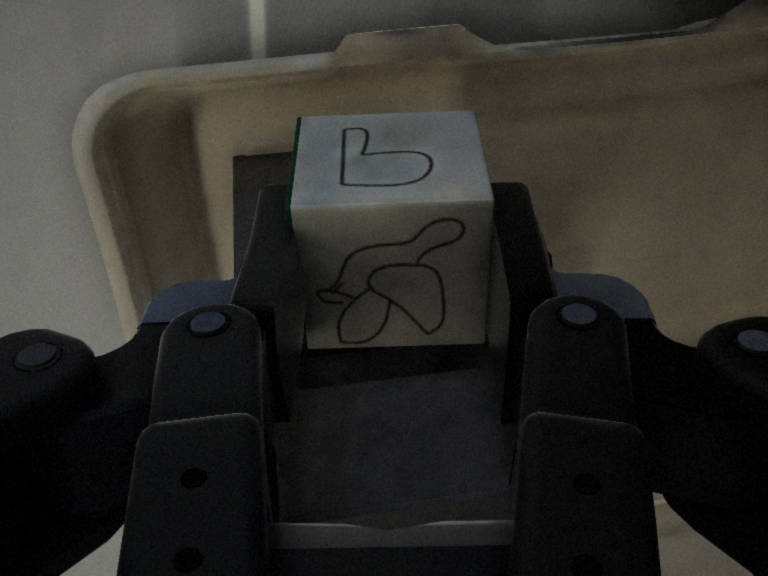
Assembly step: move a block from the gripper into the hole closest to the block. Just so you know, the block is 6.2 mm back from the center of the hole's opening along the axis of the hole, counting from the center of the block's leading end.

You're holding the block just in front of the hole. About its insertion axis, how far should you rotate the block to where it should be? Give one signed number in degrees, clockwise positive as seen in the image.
-9°

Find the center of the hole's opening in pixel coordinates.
[377, 326]

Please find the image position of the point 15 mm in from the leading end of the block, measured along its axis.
[389, 227]

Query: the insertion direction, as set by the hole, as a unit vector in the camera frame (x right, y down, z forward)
[0.03, 0.82, 0.57]

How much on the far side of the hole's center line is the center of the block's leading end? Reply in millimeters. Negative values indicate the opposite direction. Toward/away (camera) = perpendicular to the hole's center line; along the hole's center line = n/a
1.6

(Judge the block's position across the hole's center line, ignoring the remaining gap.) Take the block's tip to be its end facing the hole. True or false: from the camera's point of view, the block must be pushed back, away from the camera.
False

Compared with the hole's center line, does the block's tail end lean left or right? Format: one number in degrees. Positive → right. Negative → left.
-1

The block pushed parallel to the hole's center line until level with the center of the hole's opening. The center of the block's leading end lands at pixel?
[393, 320]

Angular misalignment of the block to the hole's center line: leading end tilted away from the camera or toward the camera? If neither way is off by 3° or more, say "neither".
away

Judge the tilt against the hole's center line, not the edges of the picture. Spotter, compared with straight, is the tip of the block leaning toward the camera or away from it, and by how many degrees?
Away from the camera, 4°

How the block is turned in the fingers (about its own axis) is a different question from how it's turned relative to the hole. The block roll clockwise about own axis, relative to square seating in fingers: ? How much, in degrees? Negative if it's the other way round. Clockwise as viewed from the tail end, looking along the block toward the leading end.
-1

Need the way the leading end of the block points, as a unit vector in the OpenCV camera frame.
[0.04, 0.77, 0.63]

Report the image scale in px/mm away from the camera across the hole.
3.3

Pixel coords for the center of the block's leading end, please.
[392, 294]

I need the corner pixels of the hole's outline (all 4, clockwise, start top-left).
[285, 290], [445, 273], [482, 367], [295, 390]
